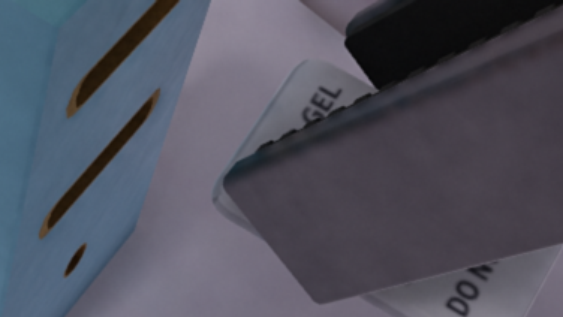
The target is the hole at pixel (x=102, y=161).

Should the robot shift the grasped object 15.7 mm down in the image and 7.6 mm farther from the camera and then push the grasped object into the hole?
No. Roll the grasped object 16° clockwise, as seen from its back end. Then make that move, and push it straight in.
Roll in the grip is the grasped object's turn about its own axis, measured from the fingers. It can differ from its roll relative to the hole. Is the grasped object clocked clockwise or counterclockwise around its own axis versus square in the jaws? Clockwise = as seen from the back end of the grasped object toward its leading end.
Counterclockwise
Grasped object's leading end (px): x=253, y=124
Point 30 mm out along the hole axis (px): x=274, y=266
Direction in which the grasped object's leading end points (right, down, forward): [-0.85, -0.52, 0.11]
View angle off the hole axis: 77°
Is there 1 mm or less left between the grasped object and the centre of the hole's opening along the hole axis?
No
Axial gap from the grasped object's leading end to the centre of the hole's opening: 17.7 mm
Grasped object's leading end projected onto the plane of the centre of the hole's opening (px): x=146, y=60
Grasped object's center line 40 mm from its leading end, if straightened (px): x=503, y=274
